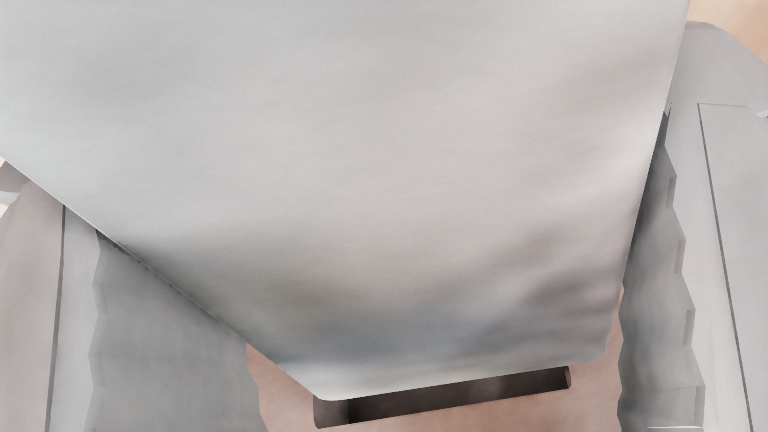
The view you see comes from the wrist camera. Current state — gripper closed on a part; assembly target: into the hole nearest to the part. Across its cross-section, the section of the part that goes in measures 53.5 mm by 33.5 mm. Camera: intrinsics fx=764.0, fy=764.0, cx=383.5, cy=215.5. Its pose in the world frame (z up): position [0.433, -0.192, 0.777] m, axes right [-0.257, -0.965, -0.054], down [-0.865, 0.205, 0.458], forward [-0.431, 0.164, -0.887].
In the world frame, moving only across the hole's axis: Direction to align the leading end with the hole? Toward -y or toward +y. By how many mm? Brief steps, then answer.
Move to the right ≈ -6.1 mm, along [0.11, -0.97, -0.22]
Move away from the viewer ≈ 3.2 mm, along [0.49, 0.25, -0.83]
y: -6.1 × -0.97 + 3.2 × 0.25 = 6.7 mm
Answer: 6.7 mm +y

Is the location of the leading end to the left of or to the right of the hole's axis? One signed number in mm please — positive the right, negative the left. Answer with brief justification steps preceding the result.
Leading end at (448,298), hole at (430,332)
Gap along the axis ≈ 17.5 mm
Pushed straight in, it lands at (462,333)
Its miss has a component of 28.5 px to the right
Scale that way ≈ 4.65 px/mm
Offset = 28.5 / 4.65 = 6.1 mm
Answer: +6.1

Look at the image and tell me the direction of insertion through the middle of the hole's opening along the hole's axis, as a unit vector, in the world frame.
[-0.86, 0.01, -0.51]

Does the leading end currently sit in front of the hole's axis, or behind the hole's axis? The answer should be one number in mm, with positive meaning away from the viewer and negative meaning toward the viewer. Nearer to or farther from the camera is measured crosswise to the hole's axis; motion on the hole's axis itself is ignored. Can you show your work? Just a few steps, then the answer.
Leading end at (448,298), hole at (430,332)
Gap along the axis ≈ 17.5 mm
Pushed straight in, it lands at (462,333)
Its miss has a component of 13.7 px toward the viewer
Scale that way ≈ 4.28 px/mm
Offset = 13.7 / 4.28 = 3.2 mm
Answer: -3.2

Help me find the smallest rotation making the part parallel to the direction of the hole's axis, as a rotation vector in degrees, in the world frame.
[-1, 7, 2]

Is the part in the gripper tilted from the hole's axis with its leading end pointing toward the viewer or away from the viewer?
away

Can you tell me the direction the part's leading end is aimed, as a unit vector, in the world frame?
[-0.79, 0.05, -0.61]

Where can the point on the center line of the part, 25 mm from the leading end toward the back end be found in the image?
(431,250)

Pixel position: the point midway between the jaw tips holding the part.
(387,78)

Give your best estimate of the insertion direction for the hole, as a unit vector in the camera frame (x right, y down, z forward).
[0.24, 0.52, 0.82]

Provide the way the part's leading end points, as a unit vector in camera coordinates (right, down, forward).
[0.19, 0.42, 0.89]

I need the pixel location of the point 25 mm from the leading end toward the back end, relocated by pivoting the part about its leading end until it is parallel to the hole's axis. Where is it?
(423,235)

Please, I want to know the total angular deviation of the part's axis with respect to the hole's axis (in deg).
7
